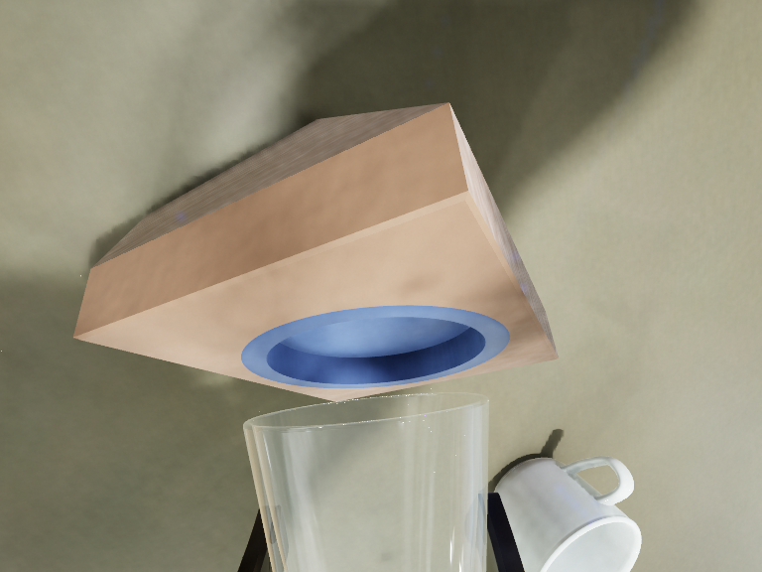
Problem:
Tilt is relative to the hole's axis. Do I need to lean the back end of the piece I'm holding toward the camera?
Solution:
Yes.
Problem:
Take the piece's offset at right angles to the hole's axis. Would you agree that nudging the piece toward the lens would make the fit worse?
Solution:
Yes
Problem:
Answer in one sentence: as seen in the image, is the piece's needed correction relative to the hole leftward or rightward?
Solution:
Its needed correction is rightward.
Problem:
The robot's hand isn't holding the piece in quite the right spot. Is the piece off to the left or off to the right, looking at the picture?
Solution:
It's off to the left.
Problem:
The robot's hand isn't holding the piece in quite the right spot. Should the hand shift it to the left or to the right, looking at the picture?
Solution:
It should shift it to the right.
